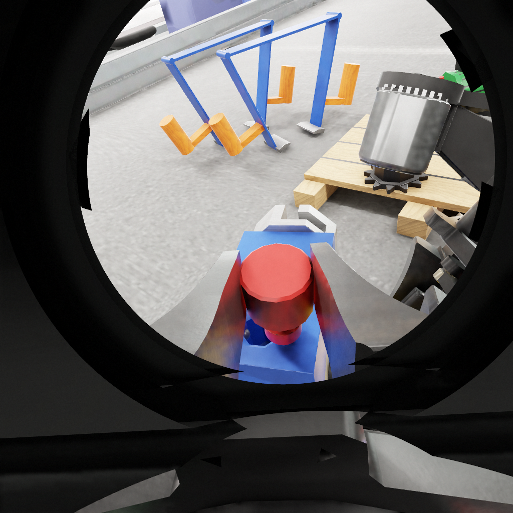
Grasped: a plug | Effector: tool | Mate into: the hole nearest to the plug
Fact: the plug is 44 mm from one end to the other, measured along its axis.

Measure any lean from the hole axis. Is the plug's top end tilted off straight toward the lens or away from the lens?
Toward the lens, 7 degrees.

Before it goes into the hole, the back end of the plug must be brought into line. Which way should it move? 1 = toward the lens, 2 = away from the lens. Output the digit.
2

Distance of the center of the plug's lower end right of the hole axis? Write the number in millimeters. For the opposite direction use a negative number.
9.3

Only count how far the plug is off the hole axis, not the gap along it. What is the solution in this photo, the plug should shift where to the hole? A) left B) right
A

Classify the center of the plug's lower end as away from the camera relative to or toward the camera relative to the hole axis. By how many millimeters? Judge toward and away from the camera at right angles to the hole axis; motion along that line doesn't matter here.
toward, 8.3 mm

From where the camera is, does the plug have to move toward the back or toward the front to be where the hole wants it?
back

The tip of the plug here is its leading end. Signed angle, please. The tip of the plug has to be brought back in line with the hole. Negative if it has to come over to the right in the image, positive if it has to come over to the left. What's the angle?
-3°

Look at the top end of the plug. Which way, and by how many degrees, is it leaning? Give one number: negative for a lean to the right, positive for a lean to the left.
-3°
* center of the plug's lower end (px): (283, 332)
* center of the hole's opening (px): (260, 326)
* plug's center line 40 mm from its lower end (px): (276, 276)
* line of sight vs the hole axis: 38 degrees
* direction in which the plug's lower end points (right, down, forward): [0.12, 0.66, 0.74]
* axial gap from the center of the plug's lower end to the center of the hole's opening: 2.1 mm
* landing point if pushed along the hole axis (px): (284, 335)
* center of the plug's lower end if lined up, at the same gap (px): (259, 323)
